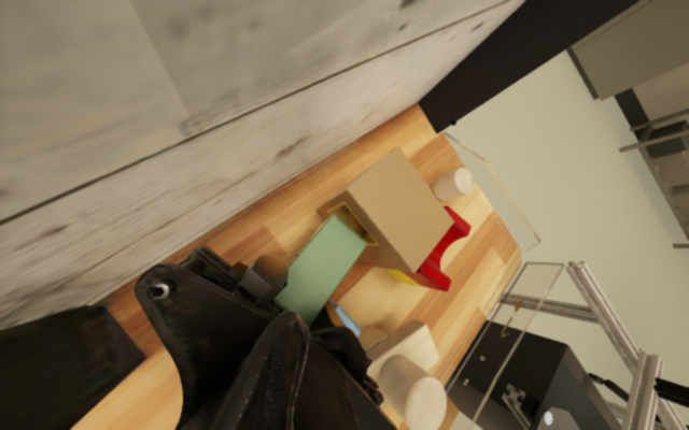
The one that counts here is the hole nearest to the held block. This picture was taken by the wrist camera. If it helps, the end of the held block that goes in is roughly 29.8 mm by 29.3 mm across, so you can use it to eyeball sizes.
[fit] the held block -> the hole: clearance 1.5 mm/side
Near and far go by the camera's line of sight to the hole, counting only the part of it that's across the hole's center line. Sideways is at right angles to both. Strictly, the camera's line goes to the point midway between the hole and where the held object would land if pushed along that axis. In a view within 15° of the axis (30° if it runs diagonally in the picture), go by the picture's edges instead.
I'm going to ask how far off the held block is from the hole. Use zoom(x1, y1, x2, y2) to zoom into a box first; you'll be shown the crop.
zoom(270, 170, 430, 330)
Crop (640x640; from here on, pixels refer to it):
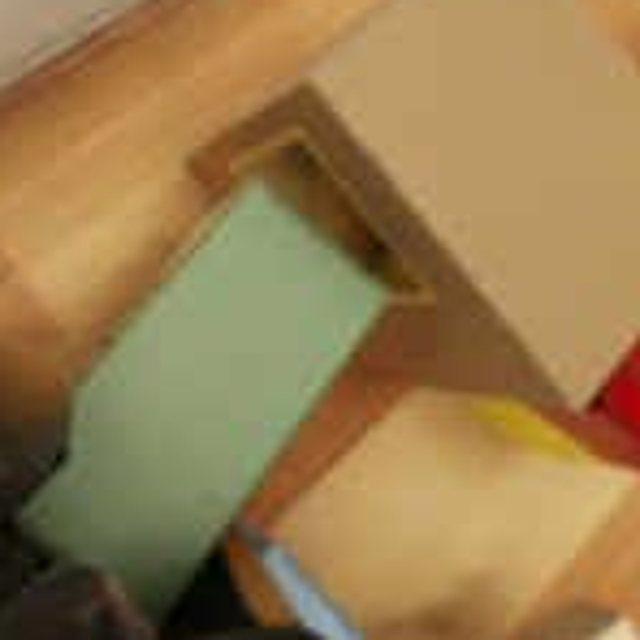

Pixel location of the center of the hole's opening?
(324, 226)

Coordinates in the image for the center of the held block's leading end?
(300, 245)

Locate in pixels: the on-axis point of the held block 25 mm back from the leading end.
(208, 359)

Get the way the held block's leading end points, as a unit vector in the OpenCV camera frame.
[0.59, -0.71, 0.38]

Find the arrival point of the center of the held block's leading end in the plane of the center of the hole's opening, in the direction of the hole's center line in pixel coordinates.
(326, 220)

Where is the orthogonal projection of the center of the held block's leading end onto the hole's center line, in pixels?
(298, 250)

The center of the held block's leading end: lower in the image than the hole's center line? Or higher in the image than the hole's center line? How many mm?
0.4 mm higher

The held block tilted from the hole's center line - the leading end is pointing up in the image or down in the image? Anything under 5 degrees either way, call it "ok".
up

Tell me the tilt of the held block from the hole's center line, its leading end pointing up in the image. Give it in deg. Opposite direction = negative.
7

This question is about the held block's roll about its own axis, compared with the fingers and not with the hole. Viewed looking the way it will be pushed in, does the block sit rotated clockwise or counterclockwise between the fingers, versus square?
counterclockwise

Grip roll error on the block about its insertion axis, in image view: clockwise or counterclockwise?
counterclockwise

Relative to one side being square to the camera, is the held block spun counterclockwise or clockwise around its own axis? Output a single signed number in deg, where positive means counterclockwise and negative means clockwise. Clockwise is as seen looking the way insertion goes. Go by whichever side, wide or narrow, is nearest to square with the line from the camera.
-8

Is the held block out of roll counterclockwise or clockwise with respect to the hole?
counterclockwise

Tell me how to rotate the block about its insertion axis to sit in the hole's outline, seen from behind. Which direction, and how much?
Clockwise, 6 degrees
